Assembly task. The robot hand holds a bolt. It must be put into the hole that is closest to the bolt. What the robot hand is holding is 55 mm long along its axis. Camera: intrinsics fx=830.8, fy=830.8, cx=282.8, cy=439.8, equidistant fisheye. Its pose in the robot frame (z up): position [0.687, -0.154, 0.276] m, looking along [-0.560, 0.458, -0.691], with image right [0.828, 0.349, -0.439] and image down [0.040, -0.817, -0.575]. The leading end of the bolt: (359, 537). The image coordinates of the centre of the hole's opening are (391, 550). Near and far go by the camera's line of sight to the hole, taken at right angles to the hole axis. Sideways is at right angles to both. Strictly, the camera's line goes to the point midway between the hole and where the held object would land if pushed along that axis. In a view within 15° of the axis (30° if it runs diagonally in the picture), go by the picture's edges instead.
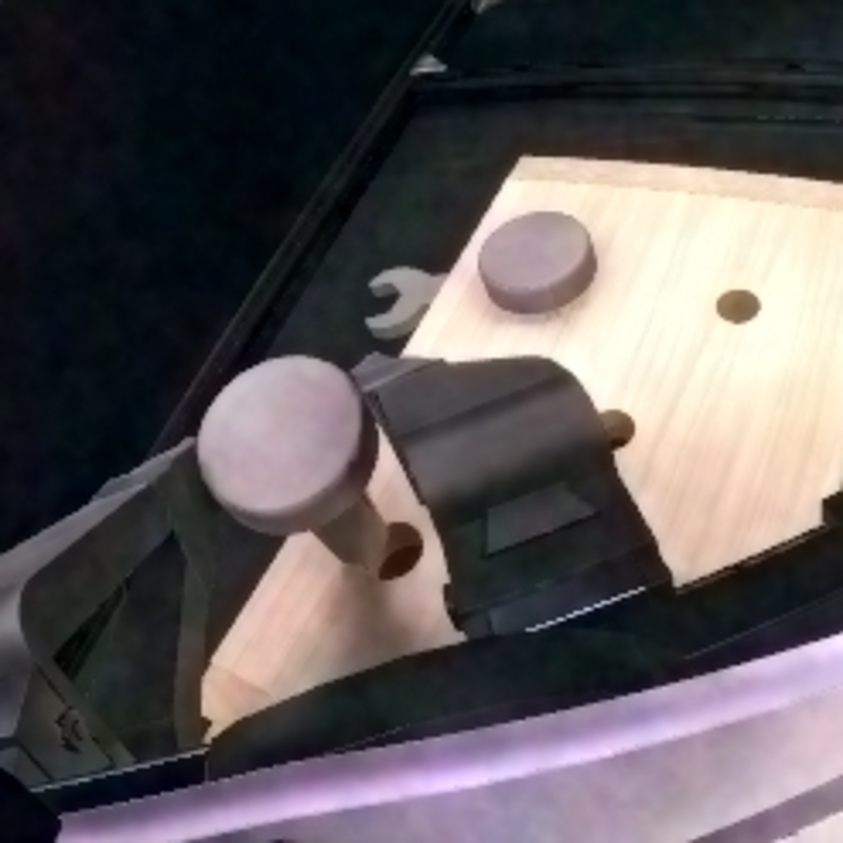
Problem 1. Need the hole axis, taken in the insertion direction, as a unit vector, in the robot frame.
[0.00, 0.00, -1.00]

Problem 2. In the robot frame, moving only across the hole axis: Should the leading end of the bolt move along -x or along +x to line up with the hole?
+x

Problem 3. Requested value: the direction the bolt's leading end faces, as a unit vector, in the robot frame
[-0.15, 0.12, -0.98]

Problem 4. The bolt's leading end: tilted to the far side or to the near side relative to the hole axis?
far side

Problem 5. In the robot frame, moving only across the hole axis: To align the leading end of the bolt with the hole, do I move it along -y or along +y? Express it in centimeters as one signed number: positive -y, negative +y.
-0.06

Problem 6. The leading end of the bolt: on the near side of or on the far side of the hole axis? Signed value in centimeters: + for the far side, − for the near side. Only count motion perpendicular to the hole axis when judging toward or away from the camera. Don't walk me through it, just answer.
0.42

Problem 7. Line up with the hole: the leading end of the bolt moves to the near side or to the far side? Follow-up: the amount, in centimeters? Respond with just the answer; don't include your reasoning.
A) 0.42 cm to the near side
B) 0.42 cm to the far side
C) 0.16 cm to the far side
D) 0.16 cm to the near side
A

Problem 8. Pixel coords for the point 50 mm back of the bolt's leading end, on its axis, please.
(285, 441)

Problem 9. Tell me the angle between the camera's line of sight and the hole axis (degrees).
36°

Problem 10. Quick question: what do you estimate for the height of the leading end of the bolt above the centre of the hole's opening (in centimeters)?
0.67 cm

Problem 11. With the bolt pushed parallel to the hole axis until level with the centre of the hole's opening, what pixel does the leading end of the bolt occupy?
(369, 550)
